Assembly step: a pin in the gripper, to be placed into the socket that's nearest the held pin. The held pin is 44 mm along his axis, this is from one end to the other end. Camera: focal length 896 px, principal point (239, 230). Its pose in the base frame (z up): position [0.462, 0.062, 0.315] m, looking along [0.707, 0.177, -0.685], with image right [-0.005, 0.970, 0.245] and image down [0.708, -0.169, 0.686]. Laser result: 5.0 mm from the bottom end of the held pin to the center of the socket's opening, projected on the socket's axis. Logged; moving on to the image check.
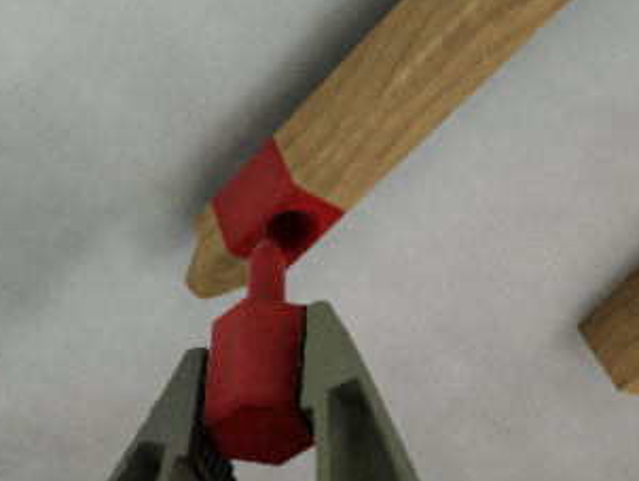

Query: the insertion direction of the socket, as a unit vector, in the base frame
[0.00, 0.00, -1.00]

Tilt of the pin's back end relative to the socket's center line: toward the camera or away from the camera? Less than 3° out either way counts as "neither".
Toward

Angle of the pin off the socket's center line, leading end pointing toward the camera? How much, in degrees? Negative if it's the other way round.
-8

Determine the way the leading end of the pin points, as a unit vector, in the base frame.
[0.05, 0.28, -0.96]

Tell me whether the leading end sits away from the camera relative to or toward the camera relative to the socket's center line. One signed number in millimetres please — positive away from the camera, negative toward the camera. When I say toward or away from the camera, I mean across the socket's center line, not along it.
-5.1

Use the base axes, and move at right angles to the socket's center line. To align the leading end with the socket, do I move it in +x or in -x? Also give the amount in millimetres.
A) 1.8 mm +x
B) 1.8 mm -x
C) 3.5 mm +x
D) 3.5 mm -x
C
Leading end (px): (267, 243)
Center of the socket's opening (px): (289, 232)
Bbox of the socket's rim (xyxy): [261, 211, 316, 253]
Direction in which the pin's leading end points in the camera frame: [0.04, -0.67, 0.74]
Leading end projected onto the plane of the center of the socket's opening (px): (260, 225)
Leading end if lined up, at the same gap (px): (296, 250)
